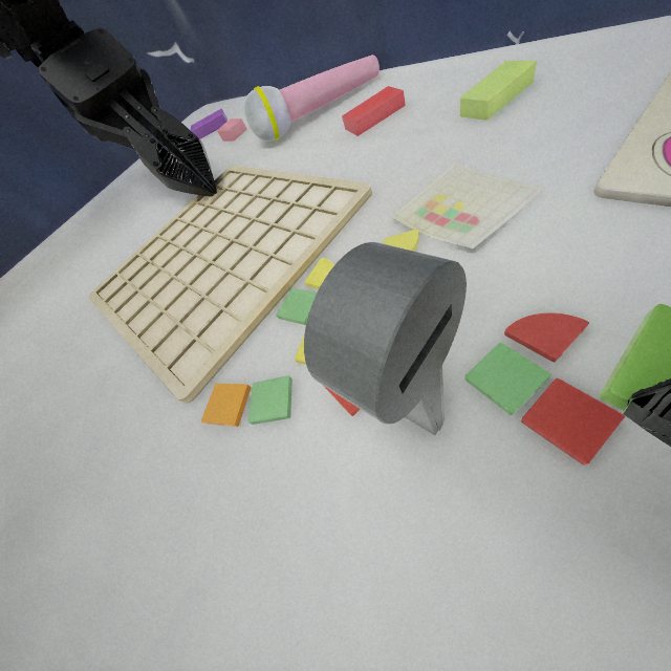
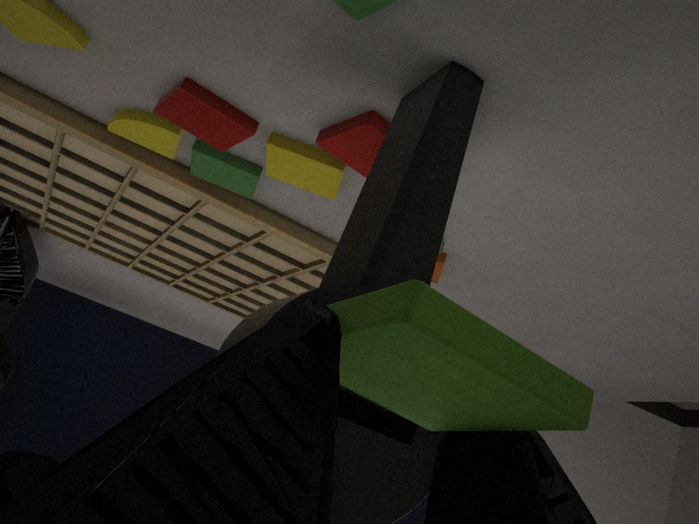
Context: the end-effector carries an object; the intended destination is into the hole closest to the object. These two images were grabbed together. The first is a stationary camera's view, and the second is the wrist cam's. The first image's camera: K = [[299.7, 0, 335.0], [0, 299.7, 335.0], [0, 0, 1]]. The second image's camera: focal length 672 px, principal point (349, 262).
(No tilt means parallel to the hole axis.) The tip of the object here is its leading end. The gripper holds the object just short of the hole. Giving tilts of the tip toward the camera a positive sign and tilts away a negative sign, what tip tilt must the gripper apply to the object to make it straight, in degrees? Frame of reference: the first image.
-3°
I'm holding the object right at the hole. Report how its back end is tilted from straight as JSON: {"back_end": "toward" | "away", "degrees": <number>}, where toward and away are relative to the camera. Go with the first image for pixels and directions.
{"back_end": "away", "degrees": 3}
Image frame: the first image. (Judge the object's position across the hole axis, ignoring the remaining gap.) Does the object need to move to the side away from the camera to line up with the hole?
No
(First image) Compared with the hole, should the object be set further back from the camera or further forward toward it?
Further forward
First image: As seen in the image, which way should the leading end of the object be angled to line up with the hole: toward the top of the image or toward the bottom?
bottom
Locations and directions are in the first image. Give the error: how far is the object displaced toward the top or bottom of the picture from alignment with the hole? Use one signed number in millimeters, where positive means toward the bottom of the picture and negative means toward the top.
-15.5 mm
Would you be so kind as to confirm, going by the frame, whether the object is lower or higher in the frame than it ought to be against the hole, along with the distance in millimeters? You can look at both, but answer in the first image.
Higher, 15.5 mm
